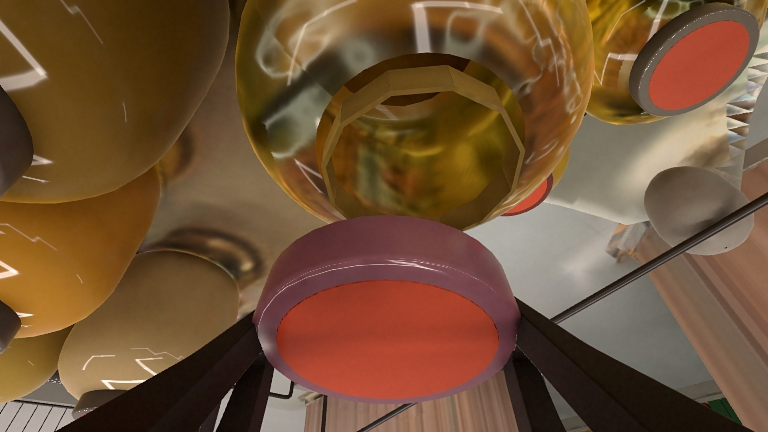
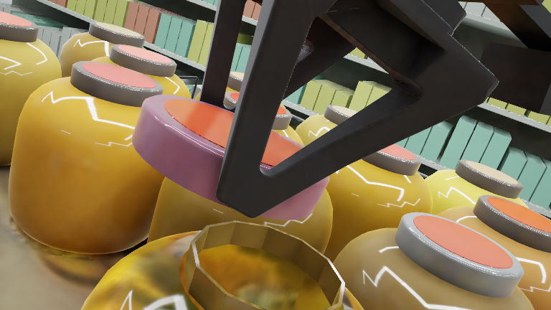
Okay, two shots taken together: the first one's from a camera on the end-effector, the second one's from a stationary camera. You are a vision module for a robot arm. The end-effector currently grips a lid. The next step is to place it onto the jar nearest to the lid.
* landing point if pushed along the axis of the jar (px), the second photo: x=205, y=235

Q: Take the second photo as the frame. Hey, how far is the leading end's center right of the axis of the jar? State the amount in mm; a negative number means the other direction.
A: -27
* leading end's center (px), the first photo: x=387, y=305

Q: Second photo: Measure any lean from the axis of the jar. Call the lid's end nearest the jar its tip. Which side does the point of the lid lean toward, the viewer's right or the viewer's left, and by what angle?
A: The viewer's left, 5°

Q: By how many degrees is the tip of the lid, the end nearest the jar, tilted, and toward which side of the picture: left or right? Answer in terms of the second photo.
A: 5° to the left
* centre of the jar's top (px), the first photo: x=422, y=179
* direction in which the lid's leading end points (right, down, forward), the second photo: [-0.40, 0.89, 0.22]

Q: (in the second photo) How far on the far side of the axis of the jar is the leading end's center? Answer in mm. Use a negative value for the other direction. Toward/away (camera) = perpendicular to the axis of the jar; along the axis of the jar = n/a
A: 4

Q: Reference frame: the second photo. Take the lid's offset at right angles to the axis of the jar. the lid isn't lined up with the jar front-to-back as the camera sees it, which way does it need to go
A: forward, toward the camera
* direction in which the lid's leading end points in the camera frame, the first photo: [0.01, -0.64, 0.76]
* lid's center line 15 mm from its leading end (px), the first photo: x=387, y=351

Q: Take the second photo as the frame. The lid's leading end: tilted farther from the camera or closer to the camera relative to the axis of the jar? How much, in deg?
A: closer, 4°

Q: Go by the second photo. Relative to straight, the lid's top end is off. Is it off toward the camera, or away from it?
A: away
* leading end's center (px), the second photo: x=226, y=168
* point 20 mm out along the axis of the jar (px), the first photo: x=429, y=227
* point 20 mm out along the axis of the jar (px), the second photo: x=285, y=217
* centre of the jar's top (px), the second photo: x=269, y=262
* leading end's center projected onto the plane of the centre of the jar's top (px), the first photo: x=384, y=232

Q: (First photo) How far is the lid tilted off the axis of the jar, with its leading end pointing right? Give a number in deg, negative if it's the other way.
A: 1
